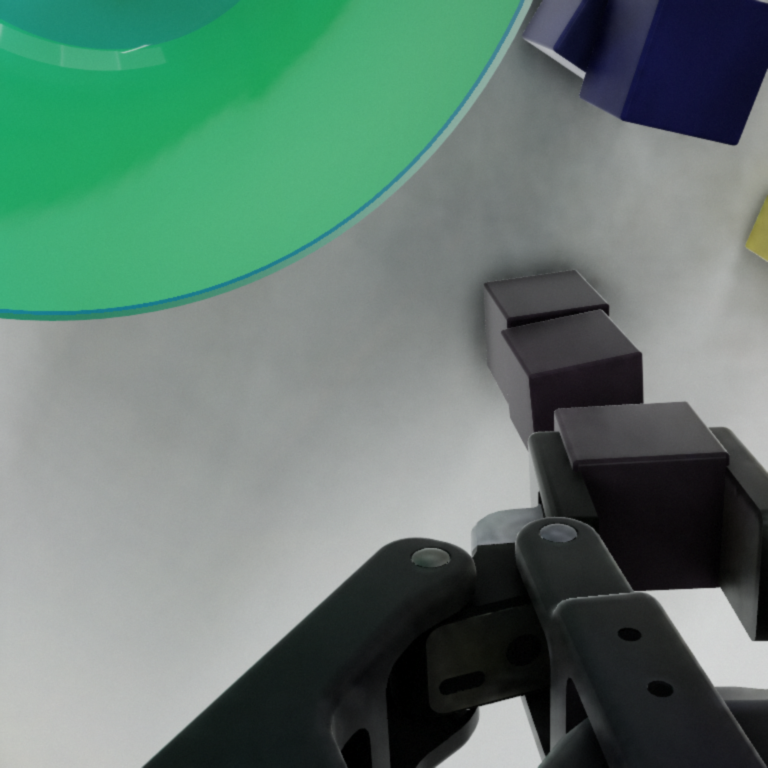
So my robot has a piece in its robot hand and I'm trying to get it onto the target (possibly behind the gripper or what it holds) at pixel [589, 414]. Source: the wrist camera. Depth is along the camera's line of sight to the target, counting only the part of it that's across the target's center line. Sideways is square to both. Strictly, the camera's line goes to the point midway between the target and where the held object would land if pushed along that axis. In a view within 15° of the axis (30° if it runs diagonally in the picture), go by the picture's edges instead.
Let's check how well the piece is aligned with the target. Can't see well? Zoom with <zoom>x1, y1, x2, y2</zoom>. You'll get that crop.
<zoom>390, 230, 740, 580</zoom>
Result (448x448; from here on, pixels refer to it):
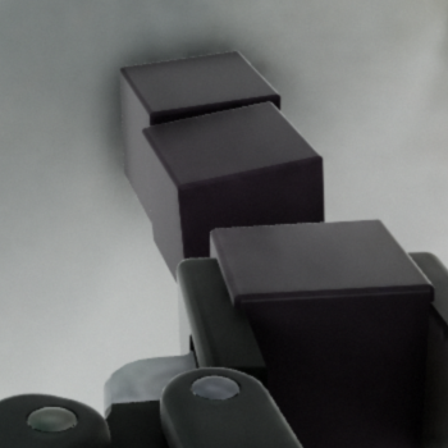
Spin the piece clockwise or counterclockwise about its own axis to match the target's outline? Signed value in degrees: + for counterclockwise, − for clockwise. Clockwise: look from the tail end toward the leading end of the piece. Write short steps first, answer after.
Across its leading end, its midline runs from x=210, y=304 to x=379, y=295
Matched to the target, that would run from x=210, y=311 to x=379, y=289
So it's rolled about 5° clockwise
Answer: +5
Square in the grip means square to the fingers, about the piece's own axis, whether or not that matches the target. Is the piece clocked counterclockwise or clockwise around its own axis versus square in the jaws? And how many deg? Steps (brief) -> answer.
Across its leading end, its midline runs from x=210, y=304 to x=379, y=295
Square in the fingers, that would run from x=210, y=302 to x=379, y=297
So it's rolled about 1° counterclockwise
Answer: Counterclockwise, 1°
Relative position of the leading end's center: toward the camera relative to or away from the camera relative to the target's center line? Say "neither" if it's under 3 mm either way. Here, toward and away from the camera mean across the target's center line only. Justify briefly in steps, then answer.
Leading end at x=294, y=300, target at x=255, y=236
Gap along the axis ≈ 25.1 mm
Pushed straight on, it lands at x=240, y=222
Its miss has a component of 20.0 px toward the camera
Scale that way ≈ 4.77 px/mm
Offset = 20.0 / 4.77 = 4.2 mm
Answer: Toward
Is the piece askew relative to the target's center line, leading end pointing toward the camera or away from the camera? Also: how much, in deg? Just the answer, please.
Away, 13°
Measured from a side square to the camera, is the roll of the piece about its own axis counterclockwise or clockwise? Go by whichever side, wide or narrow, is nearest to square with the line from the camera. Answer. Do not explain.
Clockwise
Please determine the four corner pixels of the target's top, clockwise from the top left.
x=177, y=187, x=325, y=156, x=328, y=282, x=189, y=312
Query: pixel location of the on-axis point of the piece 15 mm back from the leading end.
x=316, y=344
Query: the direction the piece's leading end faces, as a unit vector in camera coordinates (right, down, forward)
[0.05, -0.33, 0.94]
